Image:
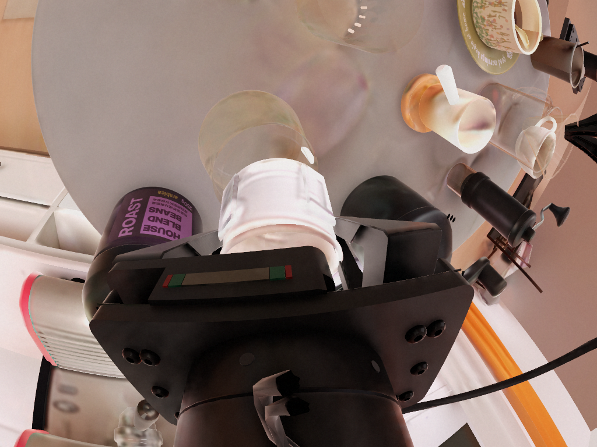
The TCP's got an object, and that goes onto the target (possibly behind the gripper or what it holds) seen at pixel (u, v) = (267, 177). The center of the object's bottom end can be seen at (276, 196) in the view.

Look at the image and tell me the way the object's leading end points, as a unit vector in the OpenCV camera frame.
[-0.10, -0.77, 0.63]

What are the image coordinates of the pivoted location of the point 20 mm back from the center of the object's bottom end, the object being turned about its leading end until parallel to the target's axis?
(284, 213)

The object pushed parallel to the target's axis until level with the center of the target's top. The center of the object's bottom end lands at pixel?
(272, 189)

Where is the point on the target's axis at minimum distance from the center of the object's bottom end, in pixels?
(270, 184)

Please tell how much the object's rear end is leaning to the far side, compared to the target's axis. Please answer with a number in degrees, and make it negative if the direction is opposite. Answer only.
+8

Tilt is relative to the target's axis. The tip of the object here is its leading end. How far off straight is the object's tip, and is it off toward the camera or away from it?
8°, toward the camera

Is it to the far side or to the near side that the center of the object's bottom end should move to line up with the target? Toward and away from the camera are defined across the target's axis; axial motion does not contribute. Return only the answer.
Near side

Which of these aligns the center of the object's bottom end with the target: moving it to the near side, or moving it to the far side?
Near side

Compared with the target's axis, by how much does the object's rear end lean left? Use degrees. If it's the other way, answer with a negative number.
+15
